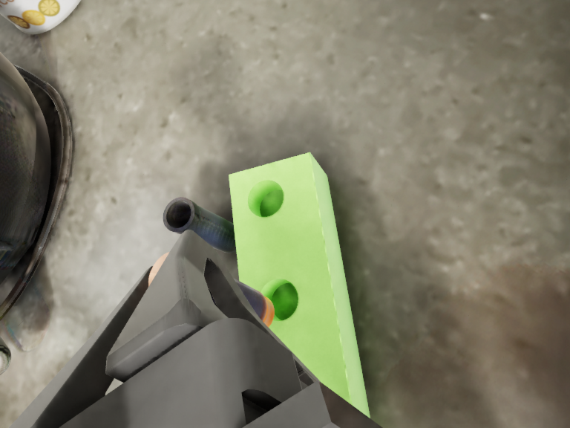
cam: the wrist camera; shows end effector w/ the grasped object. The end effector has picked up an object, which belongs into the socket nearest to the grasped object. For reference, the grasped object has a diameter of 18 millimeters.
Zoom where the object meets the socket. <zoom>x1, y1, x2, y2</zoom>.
<zoom>190, 230, 330, 370</zoom>
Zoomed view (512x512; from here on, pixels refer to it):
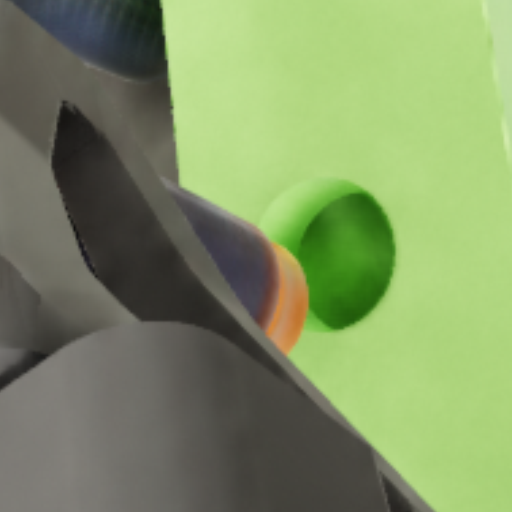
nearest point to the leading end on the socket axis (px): (269, 241)
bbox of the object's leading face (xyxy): [192, 241, 309, 380]

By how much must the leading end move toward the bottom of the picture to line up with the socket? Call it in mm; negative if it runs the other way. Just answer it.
-8

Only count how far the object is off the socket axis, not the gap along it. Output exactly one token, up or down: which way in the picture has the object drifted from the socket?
down
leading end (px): (250, 310)
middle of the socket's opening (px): (322, 253)

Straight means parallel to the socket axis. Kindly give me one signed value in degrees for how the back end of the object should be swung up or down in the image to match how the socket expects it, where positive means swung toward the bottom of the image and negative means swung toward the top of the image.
+8°

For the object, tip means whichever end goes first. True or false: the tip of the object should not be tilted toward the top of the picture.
False
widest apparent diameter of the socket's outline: 156 px
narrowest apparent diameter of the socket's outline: 142 px
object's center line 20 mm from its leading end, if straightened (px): (178, 300)

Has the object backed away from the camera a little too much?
Yes

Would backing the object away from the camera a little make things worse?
Yes

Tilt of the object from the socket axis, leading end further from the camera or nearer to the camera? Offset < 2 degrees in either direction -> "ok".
nearer

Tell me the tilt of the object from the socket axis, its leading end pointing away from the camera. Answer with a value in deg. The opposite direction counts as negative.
-12
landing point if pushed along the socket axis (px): (305, 317)
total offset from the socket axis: 8 mm
